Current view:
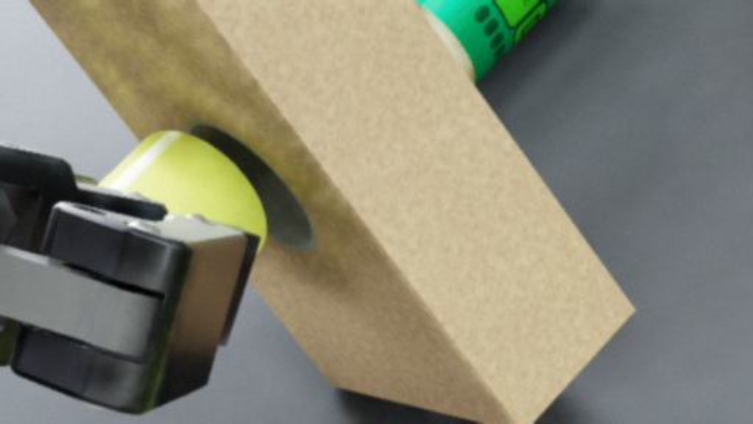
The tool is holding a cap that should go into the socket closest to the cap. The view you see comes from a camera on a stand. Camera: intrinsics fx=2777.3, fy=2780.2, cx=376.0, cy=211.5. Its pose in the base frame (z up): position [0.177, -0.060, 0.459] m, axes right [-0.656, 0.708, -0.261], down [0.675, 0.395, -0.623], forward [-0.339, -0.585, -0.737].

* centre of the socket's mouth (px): (250, 185)
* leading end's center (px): (201, 195)
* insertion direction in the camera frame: [0.66, -0.67, 0.34]
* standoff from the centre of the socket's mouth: 9 mm
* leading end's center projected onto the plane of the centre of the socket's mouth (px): (232, 165)
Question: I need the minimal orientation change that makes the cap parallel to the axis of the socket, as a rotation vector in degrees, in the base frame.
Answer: [0, 12, -11]
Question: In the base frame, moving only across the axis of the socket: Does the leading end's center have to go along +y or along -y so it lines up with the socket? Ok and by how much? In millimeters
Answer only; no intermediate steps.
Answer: 3 mm +y
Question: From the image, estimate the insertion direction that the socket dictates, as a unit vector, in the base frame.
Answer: [-1.00, 0.00, 0.00]
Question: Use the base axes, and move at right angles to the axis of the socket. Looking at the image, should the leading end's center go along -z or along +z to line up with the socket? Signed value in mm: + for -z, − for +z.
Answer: +4
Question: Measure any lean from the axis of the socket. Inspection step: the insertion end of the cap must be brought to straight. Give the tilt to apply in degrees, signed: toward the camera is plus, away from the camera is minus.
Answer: 16°
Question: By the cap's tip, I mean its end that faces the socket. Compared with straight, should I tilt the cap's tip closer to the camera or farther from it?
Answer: Closer to the camera.
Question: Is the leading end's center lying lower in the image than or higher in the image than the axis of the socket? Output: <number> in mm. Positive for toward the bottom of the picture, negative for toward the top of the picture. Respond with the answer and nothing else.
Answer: -5
